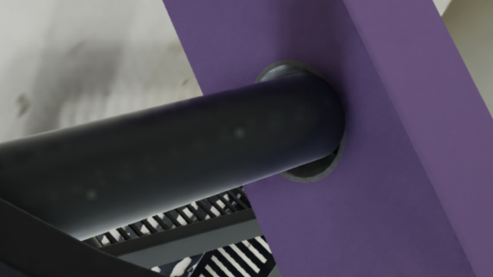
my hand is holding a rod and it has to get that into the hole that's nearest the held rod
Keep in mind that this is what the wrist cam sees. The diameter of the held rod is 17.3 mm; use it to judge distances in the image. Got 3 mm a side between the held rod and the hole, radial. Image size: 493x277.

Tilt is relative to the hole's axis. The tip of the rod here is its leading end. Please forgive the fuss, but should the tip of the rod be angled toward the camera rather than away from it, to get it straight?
Yes
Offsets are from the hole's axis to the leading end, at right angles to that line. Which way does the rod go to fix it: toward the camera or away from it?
Away from the camera, 4.9 mm.
